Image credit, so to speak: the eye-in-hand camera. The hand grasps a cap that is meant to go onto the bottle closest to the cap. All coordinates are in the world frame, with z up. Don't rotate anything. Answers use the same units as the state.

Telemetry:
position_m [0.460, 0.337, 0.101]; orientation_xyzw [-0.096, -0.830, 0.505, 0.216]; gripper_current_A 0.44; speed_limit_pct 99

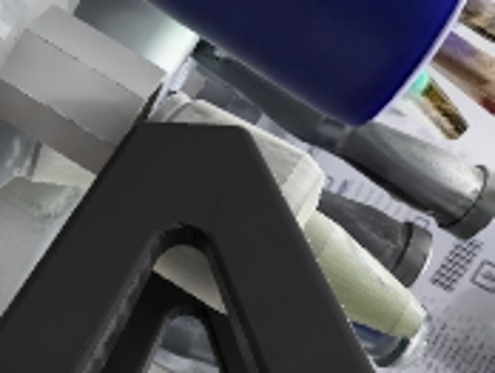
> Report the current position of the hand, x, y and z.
[0.460, 0.337, 0.101]
